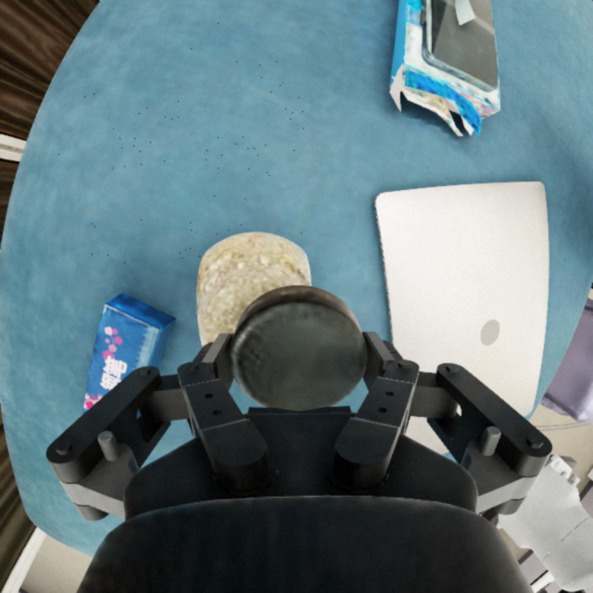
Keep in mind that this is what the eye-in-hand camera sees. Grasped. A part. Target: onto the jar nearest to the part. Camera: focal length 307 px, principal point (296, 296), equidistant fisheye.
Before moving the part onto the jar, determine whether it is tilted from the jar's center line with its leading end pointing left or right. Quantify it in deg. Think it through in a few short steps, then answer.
Leading end at (297, 344)
10 mm back along its center line: (298, 355)
If it were straight, that would be at (300, 351)
The difference has a component of 2.4 px left
At about 2.05 px/mm, that's 2.4 / 2.05 = 1.2 mm
Its back end leans asin(1.2 / 10) = 7° that way, so its leading end points right
Answer: 7° right
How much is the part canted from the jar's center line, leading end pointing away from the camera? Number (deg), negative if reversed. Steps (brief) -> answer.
If it were straight, the part would be seen about 23° from end-on
It's seen about 32° from end-on
Its back end leans 32 - 23 = 9° away from the camera, so its leading end points towards the camera
Answer: -9
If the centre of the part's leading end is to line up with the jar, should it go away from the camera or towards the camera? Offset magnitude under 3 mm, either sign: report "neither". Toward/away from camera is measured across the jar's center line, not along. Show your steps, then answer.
Leading end at (297, 344), jar at (253, 328)
Gap along the axis ≈ 9.8 mm
Pushed straight on, it lands at (295, 337)
Its miss has a component of 13.2 px away from the camera
Scale that way ≈ 1.73 px/mm
Offset = 13.2 / 1.73 = 7.6 mm
Answer: towards
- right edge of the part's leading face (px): (360, 339)
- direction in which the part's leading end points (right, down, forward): [0.00, -0.40, 0.92]
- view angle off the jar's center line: 20°
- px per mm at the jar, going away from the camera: 1.8
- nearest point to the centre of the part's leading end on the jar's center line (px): (253, 335)
